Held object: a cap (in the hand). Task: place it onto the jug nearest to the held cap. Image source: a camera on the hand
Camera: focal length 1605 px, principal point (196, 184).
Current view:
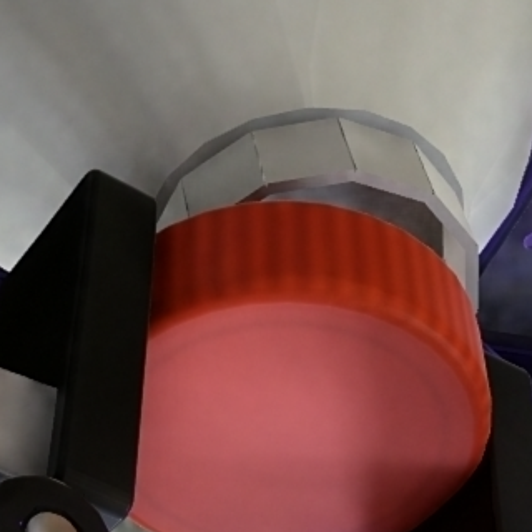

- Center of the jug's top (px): (321, 306)
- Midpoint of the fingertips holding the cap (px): (265, 321)
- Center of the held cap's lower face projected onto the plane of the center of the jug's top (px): (270, 313)
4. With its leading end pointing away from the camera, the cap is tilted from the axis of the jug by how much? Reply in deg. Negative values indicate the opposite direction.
-1
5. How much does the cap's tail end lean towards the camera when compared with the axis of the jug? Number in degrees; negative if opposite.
-1
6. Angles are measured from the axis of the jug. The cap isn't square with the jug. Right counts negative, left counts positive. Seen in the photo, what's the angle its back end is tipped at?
9°
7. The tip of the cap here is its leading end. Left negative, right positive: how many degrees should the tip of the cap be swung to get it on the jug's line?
-9°
